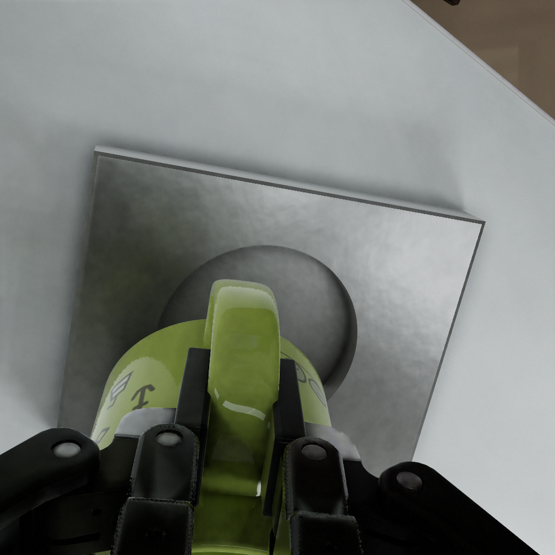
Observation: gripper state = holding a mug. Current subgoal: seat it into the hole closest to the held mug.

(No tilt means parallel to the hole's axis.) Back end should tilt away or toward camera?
toward
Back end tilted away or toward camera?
away
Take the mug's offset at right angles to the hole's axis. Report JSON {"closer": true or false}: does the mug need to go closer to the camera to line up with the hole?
{"closer": true}
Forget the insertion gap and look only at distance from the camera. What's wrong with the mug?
Too far from the camera.
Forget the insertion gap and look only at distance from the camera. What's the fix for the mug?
Move it toward the camera.
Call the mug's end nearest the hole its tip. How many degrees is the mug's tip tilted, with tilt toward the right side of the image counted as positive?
11°
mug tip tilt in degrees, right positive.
11
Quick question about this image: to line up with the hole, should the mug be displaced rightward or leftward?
It should be displaced rightward.
